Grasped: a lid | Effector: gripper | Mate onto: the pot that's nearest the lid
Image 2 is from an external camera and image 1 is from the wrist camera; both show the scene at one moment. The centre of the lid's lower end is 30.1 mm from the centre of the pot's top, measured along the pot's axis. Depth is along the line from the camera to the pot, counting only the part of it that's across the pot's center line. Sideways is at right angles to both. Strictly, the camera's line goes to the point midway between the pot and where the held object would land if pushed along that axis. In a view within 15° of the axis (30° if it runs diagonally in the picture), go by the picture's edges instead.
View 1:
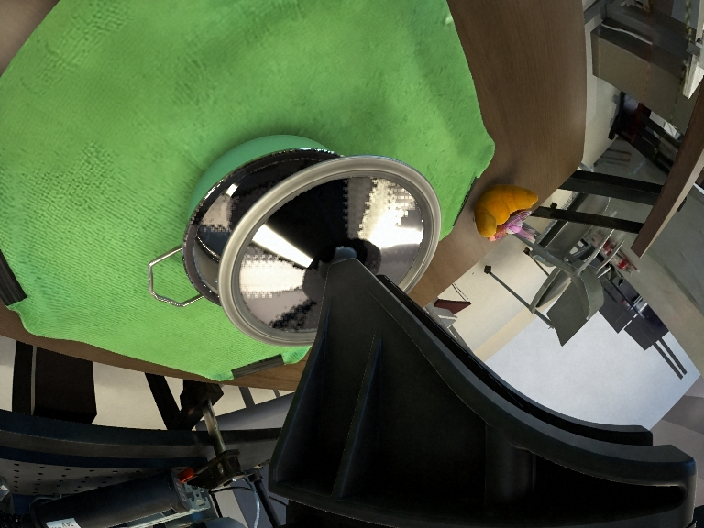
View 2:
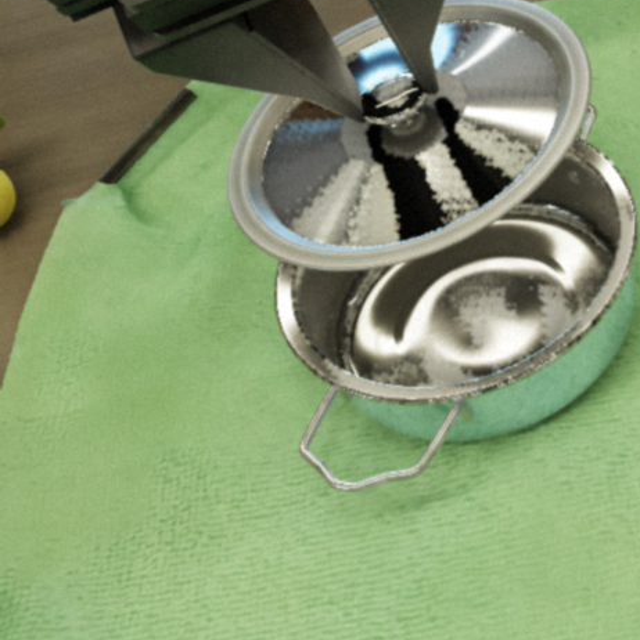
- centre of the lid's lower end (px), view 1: [338, 266]
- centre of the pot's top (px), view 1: [287, 244]
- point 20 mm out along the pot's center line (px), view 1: [302, 274]
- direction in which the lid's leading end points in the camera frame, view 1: [-0.43, -0.64, 0.64]
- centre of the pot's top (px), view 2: [454, 248]
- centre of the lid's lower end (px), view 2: [410, 127]
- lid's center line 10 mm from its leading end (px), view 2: [394, 99]
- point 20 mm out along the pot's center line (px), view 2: [431, 196]
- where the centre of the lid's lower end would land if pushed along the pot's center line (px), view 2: [445, 207]
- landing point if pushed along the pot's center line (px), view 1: [310, 221]
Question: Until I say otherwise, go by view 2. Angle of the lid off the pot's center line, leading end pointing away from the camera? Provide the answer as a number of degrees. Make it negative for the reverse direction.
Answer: -2
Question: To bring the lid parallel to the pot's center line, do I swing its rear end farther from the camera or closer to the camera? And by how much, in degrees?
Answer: closer, 2°
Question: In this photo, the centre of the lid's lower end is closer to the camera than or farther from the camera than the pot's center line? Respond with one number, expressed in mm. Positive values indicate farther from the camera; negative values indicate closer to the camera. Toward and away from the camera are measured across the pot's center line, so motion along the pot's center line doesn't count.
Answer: +15.9
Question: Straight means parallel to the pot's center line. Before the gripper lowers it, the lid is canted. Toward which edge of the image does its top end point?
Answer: Left
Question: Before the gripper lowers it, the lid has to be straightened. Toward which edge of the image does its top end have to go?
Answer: Right
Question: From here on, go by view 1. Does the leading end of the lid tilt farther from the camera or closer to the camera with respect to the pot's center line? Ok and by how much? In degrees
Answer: farther, 5°
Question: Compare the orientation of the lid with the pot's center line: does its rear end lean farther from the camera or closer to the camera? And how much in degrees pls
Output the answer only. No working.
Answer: closer, 5°
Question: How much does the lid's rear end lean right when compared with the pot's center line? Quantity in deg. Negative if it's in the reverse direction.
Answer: 0
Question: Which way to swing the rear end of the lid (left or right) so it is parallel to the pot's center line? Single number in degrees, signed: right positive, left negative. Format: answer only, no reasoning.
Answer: 0
